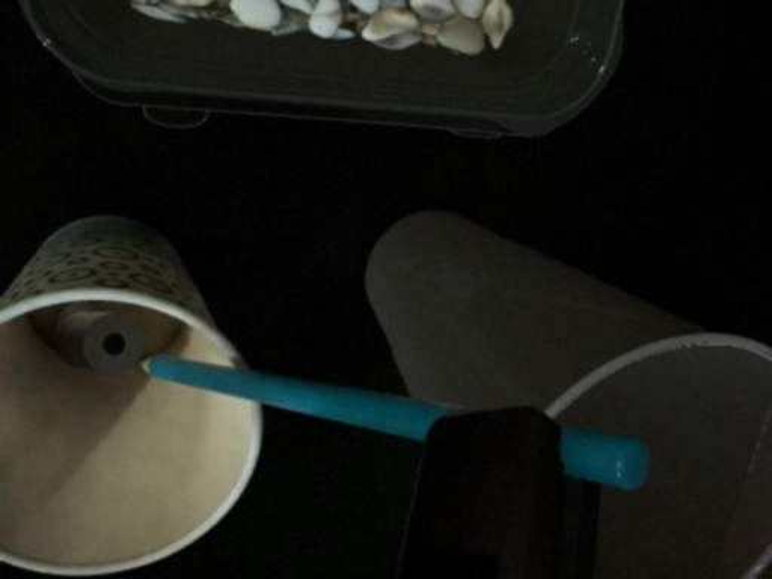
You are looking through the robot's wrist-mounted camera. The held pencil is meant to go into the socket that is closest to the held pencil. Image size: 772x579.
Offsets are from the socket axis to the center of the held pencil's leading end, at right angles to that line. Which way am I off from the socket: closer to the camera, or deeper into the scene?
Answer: Closer to the camera.
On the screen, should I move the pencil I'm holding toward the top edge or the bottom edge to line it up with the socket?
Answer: top
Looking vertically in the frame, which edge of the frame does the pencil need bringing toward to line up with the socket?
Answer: The top edge
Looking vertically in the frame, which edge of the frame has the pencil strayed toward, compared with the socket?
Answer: The bottom edge
